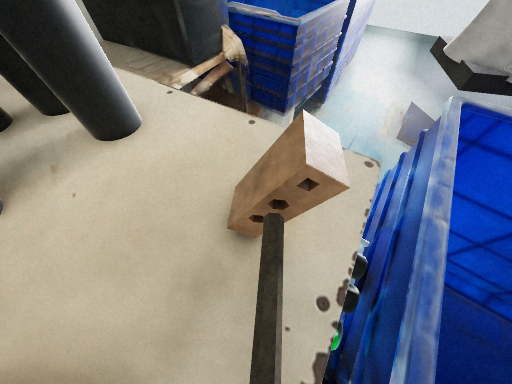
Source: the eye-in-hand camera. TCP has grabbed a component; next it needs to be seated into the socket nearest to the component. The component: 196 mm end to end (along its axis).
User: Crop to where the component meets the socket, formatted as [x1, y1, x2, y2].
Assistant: [210, 150, 360, 300]
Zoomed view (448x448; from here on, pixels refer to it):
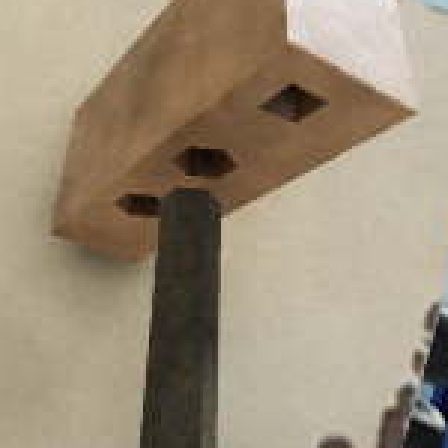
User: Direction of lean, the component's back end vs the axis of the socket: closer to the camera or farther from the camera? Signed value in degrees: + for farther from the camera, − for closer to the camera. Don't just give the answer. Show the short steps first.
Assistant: If it were straight, the component would be seen about 63° from end-on
It's seen about 62° from end-on
Its back end leans 63 - 62 = 1° closer to the camera, so its leading end points farther from the camera
Final answer: -1
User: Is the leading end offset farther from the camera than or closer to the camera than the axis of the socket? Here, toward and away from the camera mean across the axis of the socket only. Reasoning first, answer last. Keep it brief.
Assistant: Leading end at (191, 201), socket at (204, 163)
Gap along the axis ≈ 12.5 mm
Pushed straight in, it lands at (195, 139)
Its miss has a component of 23.1 px closer to the camera
Scale that way ≈ 2.83 px/mm
Offset = 23.1 / 2.83 = 8.2 mm
Final answer: closer
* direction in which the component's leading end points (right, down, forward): [0.10, -0.81, 0.57]
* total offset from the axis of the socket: 8.4 mm
